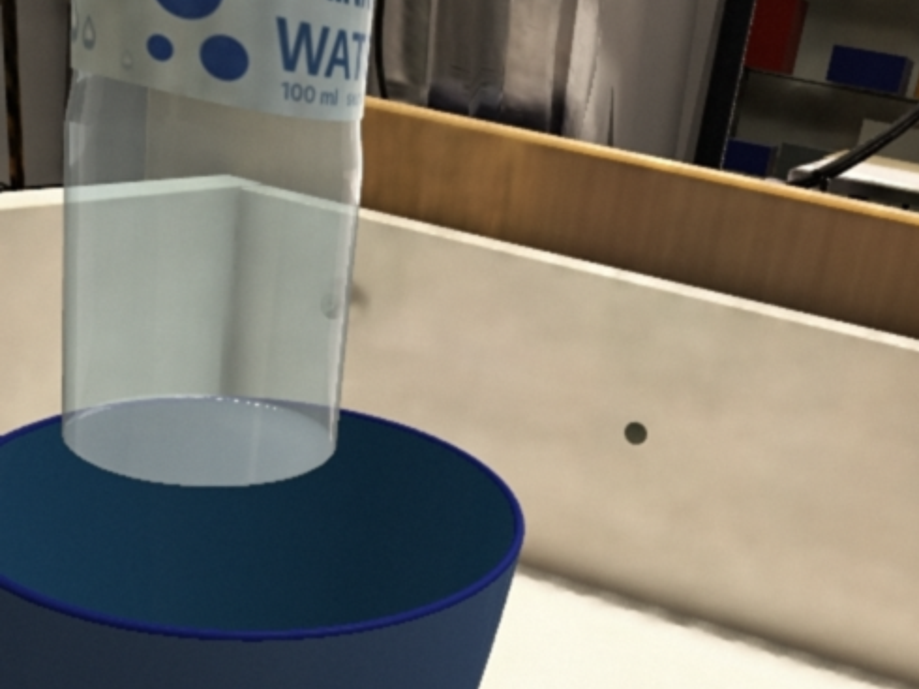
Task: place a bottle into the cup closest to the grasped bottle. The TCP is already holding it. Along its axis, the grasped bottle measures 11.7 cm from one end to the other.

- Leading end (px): x=204, y=442
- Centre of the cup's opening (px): x=257, y=489
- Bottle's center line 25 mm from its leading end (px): x=213, y=276
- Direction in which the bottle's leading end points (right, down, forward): [-0.17, 0.93, 0.32]
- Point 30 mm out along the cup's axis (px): x=272, y=285
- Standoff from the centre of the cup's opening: 3.1 mm
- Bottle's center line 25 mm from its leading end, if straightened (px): x=213, y=277
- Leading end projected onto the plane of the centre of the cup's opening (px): x=203, y=461
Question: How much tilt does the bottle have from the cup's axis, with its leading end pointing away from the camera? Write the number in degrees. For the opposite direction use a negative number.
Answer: -1.1
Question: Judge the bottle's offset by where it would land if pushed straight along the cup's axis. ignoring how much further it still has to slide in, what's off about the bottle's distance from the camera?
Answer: it's too far
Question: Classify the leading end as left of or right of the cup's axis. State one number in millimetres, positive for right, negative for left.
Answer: -7.7
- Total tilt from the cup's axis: 1.1°
